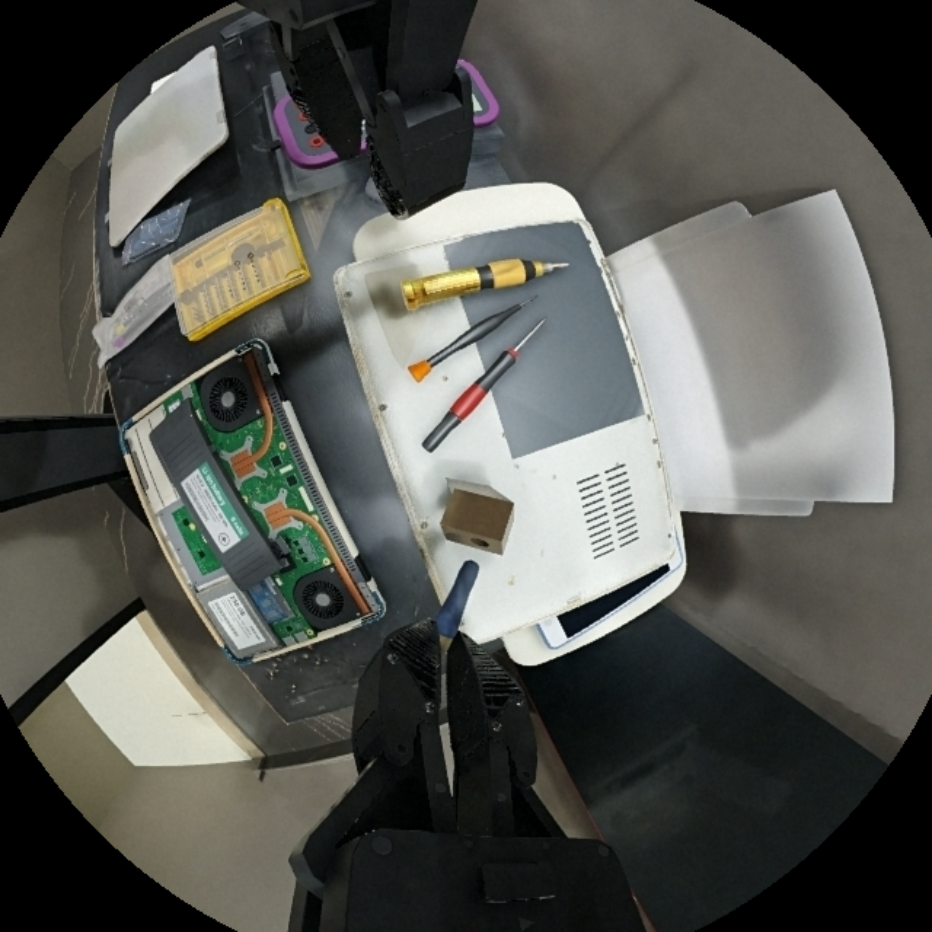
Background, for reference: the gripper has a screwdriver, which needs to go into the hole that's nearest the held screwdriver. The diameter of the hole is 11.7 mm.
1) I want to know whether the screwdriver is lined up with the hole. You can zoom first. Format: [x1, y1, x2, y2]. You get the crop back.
[400, 480, 550, 630]
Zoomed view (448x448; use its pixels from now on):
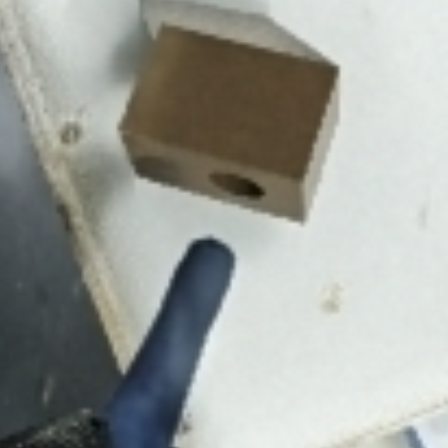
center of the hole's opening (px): (236, 185)
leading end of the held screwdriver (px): (218, 240)
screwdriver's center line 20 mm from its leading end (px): (176, 339)
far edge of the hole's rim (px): (233, 194)
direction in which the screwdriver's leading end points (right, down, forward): [0.39, -0.85, 0.36]
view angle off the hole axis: 70°

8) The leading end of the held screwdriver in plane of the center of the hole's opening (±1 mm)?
no
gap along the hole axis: 0.0163 m
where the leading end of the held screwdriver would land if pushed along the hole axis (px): (245, 164)
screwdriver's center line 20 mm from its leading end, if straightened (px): (182, 339)

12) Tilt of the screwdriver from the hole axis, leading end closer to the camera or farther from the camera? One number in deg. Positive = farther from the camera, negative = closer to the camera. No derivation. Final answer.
-9

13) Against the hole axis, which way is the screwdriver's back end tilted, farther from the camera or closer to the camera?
farther

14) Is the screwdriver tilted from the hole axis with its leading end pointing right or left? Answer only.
right

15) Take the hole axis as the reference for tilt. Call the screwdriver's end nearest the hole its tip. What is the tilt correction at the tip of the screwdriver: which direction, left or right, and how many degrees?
Left, 3°

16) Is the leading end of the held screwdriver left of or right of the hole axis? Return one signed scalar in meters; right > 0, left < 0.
0.0003

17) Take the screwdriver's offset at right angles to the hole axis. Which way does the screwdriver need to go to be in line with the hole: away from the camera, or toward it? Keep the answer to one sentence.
It needs to go away from the camera.
